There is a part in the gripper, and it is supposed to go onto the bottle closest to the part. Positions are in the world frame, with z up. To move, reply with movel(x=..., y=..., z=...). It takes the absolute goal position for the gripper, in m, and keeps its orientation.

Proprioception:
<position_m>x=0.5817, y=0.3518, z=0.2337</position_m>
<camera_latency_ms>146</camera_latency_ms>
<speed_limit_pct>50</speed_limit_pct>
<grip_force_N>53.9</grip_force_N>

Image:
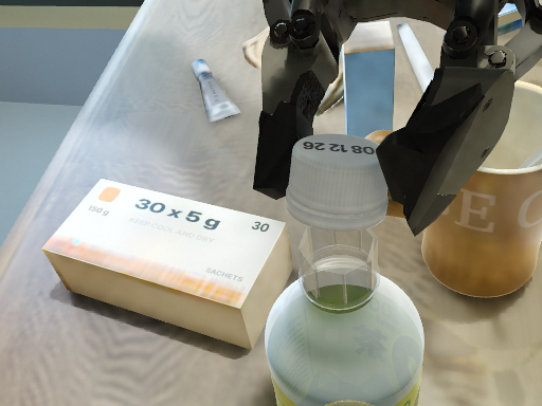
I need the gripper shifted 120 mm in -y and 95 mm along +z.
movel(x=0.5817, y=0.2318, z=0.3287)
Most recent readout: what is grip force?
53.9 N
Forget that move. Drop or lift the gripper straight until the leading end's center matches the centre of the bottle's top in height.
movel(x=0.5817, y=0.3518, z=0.2183)
